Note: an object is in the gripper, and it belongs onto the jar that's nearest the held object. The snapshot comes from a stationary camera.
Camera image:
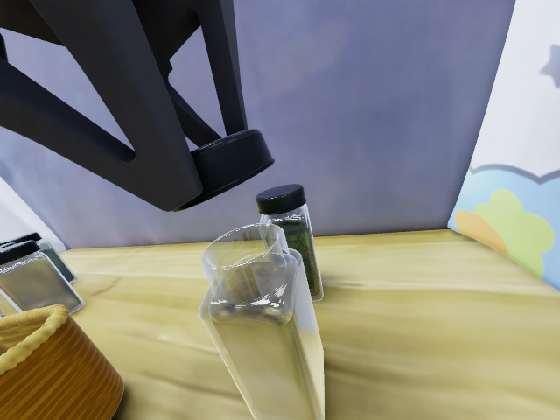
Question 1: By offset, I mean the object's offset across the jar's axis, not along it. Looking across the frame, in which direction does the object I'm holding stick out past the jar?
To the right.
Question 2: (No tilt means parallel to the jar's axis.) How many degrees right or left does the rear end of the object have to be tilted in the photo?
10.7° right.
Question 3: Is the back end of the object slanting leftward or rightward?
It slants leftward.
